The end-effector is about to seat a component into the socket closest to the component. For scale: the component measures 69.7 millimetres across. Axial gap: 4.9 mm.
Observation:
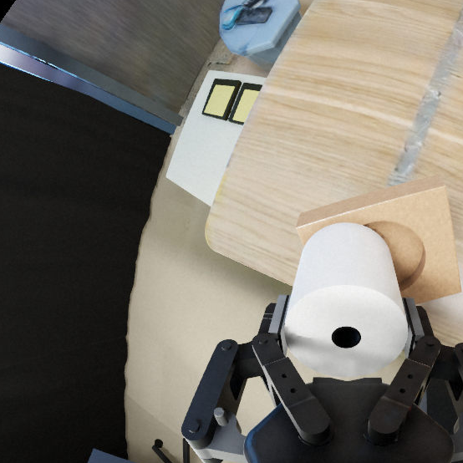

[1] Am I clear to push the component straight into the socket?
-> No. Tilt the component's rear end 3 degrees to the far side, pivoting on its leading end. Move the component 27.7 mm right and 3.3 mm to the far side. Then push it straight in.

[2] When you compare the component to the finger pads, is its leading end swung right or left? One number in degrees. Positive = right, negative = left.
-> 0
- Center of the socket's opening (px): (381, 261)
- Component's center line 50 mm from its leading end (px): (346, 304)
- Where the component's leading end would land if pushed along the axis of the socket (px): (346, 261)
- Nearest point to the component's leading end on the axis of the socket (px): (382, 265)
